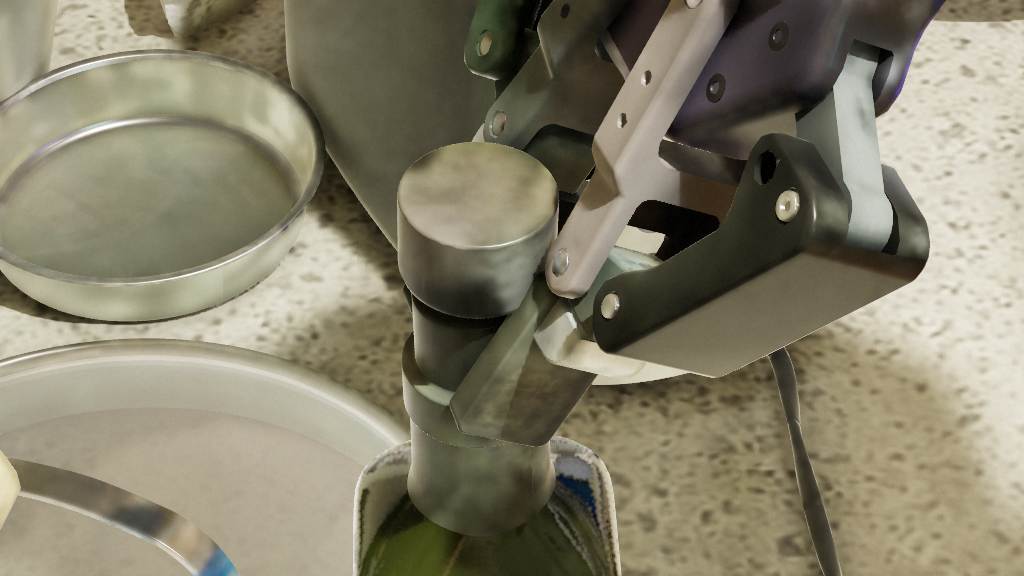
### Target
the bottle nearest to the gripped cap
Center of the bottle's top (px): [474, 287]

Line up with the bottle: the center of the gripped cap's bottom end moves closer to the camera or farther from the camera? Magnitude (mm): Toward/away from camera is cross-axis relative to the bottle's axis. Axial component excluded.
Farther, 0.6 mm

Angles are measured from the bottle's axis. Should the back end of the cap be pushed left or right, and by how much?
Left, 2°

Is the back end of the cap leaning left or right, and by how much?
Right, 2°

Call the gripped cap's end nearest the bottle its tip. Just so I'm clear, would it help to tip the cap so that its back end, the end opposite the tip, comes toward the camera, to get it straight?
No

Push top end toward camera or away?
away
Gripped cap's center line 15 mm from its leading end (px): [478, 208]
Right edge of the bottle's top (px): [539, 284]
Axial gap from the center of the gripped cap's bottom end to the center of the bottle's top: 5.7 mm
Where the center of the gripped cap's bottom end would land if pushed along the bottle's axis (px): [477, 288]
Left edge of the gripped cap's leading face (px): [398, 267]
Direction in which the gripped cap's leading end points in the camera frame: [-0.02, 0.72, 0.69]

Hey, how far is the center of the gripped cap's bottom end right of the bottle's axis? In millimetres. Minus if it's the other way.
0.5
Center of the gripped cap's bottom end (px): [476, 266]
